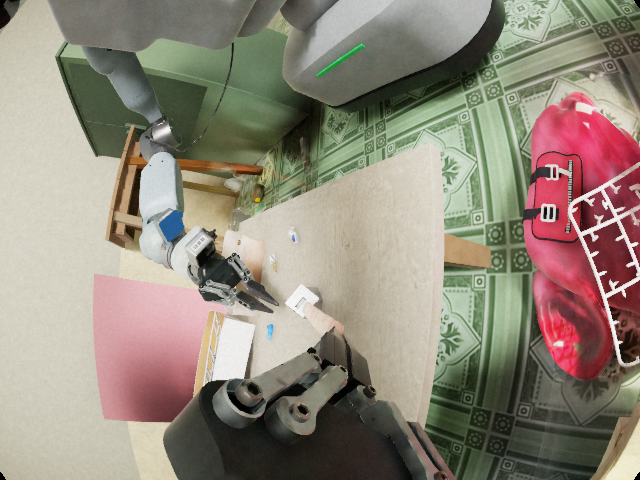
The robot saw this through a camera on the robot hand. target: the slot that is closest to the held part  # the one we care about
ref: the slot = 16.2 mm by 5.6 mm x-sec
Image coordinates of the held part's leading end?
(305, 306)
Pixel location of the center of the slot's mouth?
(300, 302)
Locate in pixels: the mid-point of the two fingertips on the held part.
(334, 329)
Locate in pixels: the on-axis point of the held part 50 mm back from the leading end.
(310, 311)
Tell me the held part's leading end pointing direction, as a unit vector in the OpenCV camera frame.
[-0.15, 0.15, 0.98]
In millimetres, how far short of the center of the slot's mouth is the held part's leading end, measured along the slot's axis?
Unclear when looking along the axis: about 0 to 31 mm. A side view would help.
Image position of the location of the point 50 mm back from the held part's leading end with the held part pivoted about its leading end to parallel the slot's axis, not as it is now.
(305, 301)
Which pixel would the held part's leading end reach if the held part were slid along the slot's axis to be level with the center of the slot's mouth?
(305, 307)
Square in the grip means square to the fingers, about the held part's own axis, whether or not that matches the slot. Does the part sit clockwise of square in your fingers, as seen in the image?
No
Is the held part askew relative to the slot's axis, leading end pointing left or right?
Left
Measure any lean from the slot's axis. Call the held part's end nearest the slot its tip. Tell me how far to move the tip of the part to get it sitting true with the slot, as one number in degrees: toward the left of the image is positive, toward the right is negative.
-6°
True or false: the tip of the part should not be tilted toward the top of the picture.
True
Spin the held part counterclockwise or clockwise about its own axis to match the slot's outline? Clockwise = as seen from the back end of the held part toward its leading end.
Clockwise
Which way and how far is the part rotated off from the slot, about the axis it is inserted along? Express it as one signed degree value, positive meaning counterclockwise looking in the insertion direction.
+16°
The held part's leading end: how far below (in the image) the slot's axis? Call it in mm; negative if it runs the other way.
5
